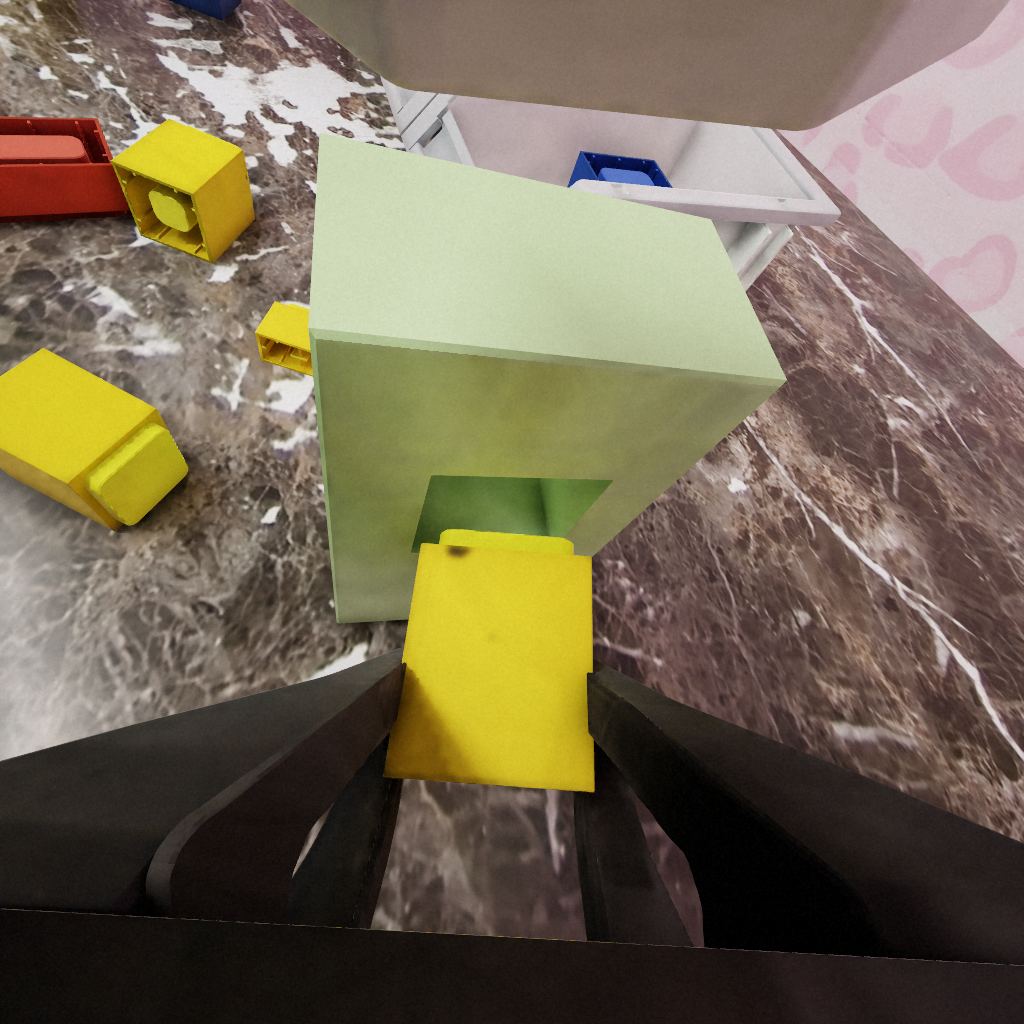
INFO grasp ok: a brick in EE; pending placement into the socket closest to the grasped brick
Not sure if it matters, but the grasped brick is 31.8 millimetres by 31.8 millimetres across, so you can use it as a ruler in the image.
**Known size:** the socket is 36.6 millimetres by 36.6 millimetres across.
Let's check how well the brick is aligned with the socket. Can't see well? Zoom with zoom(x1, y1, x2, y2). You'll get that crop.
zoom(310, 380, 740, 810)
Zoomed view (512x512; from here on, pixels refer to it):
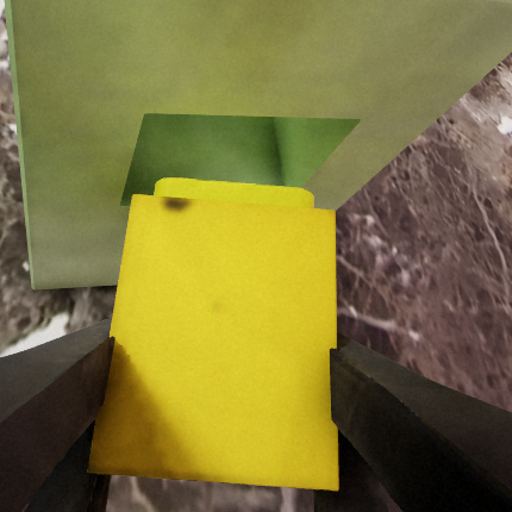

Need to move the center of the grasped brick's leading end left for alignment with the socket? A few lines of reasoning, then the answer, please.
Leading end at (232, 212), socket at (229, 166)
Gap along the axis ≈ 8.2 mm
Pushed straight in, it lands at (226, 172)
Its miss has a component of 3.8 px left
Scale that way ≈ 5.35 px/mm
Offset = 3.8 / 5.35 = 0.7 mm
Answer: no

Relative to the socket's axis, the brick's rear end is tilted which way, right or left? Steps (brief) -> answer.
Leading end at (232, 212)
30 mm back along its center line: (218, 387)
If it were straight, that would be at (255, 386)
The difference has a component of 36.5 px left
At about 6.25 px/mm, that's 36.5 / 6.25 = 5.8 mm
Its rear end leans asin(5.8 / 30) = 11° that way, so its leading end points right
Answer: left

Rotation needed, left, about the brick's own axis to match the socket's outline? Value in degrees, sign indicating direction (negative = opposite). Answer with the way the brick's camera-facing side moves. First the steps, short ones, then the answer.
Across its leading end, its midline runs from (159, 206) to (304, 218)
Matched to the socket, that would run from (160, 200) to (300, 224)
So it's rolled about 13° left
Answer: -13

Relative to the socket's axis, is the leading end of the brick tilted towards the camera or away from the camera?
away

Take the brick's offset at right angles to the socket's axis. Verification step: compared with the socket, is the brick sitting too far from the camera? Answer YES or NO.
YES

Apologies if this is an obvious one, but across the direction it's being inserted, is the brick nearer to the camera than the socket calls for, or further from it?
further

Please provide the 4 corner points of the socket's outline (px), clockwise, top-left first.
(144, 113), (362, 119), (287, 202), (119, 205)

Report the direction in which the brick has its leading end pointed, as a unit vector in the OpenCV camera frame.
[0.06, -0.88, 0.47]

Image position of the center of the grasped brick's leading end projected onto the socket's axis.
(235, 207)
